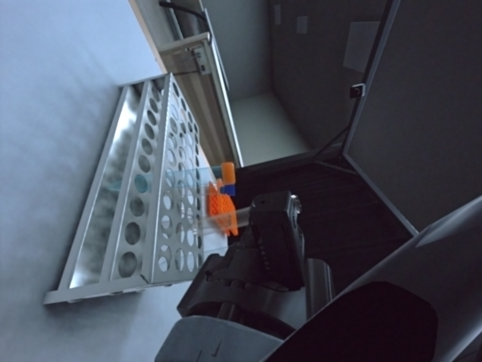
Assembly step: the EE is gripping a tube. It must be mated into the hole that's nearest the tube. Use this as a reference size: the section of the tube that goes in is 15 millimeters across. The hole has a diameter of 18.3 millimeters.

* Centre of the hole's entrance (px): (180, 232)
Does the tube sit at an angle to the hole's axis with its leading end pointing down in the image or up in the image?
Down
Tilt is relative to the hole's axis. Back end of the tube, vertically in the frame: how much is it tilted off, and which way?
3°, up
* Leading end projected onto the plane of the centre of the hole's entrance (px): (181, 231)
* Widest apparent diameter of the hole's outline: 20 px
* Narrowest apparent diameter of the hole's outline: 9 px
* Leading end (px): (192, 229)
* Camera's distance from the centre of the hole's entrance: 17.3 cm
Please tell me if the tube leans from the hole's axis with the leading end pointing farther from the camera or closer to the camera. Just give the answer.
Farther
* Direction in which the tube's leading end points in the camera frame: [-0.96, 0.27, 0.13]
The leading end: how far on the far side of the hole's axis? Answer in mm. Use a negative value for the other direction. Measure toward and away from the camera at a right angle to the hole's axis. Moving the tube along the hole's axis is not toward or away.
1.7
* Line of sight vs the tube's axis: 63 degrees
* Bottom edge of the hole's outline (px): (181, 242)
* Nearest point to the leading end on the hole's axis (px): (191, 230)
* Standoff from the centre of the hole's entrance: 10.7 mm
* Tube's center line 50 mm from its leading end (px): (243, 217)
